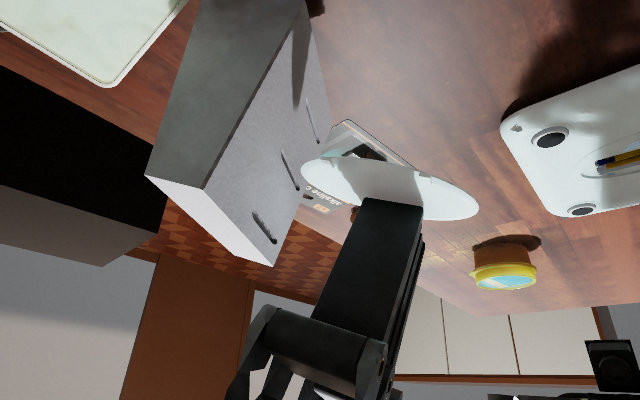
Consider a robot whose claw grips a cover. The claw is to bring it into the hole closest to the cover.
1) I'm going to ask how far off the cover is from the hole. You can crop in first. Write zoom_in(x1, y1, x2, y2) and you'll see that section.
zoom_in(170, 0, 520, 350)
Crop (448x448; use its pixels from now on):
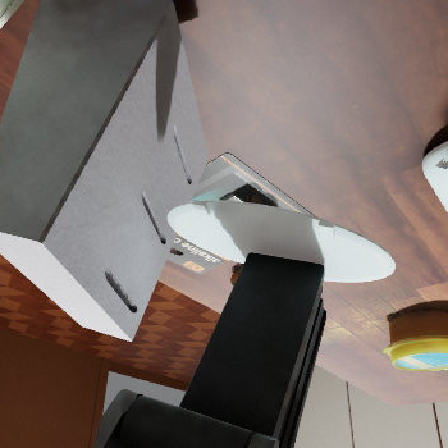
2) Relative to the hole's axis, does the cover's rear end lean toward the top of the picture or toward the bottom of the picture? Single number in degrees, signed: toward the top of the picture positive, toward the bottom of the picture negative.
1
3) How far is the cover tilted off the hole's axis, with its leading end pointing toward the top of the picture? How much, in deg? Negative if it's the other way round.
-1
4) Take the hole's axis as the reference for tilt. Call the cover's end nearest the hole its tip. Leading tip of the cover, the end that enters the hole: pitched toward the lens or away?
Away
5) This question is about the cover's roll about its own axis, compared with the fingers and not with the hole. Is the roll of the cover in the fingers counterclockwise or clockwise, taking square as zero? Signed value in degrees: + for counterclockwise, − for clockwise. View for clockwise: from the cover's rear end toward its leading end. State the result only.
9
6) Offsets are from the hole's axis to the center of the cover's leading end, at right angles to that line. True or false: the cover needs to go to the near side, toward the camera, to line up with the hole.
False
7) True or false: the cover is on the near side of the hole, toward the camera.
True
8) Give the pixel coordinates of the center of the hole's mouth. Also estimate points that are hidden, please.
(154, 221)
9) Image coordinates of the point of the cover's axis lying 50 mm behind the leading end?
(323, 253)
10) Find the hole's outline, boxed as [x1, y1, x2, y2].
[142, 192, 165, 244]
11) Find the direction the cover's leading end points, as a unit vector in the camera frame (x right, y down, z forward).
[-0.89, -0.20, 0.41]
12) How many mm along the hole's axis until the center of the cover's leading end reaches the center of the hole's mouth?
6 mm
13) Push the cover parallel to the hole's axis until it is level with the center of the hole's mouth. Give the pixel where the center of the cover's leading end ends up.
(152, 219)
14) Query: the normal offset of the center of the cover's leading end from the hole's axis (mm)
2 mm
